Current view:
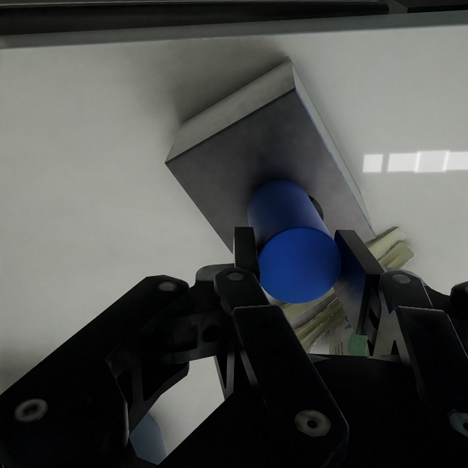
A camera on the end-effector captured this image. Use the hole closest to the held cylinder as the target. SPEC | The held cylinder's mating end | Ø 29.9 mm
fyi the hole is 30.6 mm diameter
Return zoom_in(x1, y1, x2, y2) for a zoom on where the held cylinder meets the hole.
zoom_in(180, 110, 400, 330)
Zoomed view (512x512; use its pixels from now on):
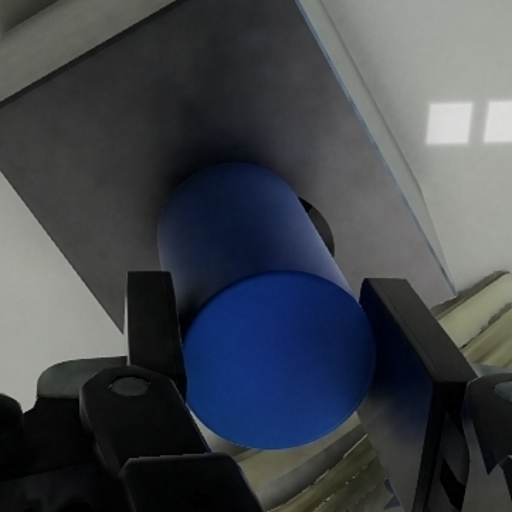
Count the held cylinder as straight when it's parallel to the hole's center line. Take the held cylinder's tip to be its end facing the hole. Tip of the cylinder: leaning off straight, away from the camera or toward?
Away
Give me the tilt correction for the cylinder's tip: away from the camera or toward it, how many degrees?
Toward the camera, 11°
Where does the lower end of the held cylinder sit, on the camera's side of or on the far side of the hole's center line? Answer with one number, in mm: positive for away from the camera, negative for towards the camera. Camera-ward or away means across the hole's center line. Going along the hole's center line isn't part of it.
-7.1
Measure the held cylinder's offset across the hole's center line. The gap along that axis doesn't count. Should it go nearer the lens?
No
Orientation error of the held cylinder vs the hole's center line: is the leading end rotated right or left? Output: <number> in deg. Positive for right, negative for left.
-6
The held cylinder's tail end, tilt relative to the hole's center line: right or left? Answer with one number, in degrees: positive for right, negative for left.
6
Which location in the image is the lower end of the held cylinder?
(231, 234)
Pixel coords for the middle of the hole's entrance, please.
(259, 254)
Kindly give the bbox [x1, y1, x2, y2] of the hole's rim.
[184, 188, 334, 314]
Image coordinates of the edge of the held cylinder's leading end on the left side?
(157, 241)
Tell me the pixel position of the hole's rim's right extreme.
(334, 249)
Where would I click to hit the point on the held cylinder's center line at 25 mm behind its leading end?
(246, 280)
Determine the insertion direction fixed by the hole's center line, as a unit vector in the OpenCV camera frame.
[0.06, -0.55, 0.83]
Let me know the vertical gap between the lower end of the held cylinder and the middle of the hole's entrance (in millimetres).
3.1
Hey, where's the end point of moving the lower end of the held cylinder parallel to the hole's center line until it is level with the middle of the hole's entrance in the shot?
(231, 226)
